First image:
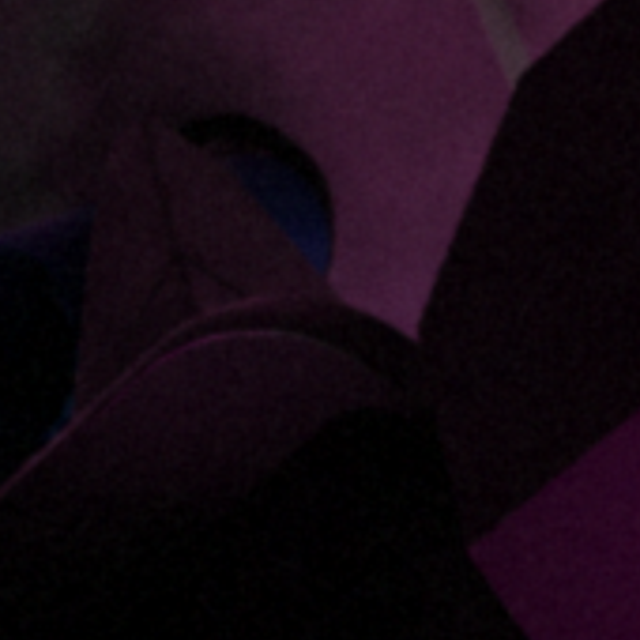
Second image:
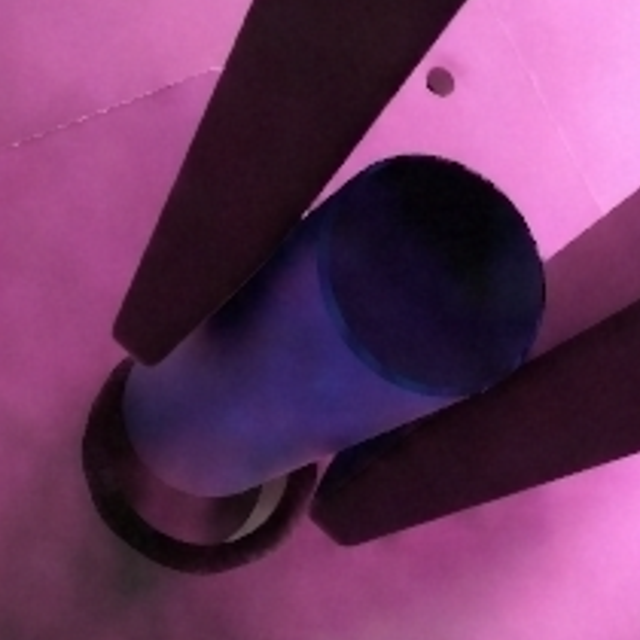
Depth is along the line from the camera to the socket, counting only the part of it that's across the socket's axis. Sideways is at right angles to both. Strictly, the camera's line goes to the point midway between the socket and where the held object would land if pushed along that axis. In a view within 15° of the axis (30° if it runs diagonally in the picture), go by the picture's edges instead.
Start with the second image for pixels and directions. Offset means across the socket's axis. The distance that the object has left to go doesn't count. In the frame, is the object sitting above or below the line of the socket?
Above
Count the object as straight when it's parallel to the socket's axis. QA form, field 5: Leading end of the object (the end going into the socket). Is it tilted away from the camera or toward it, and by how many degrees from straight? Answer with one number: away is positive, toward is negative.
1.7°
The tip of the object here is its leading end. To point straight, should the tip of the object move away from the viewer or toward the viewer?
toward
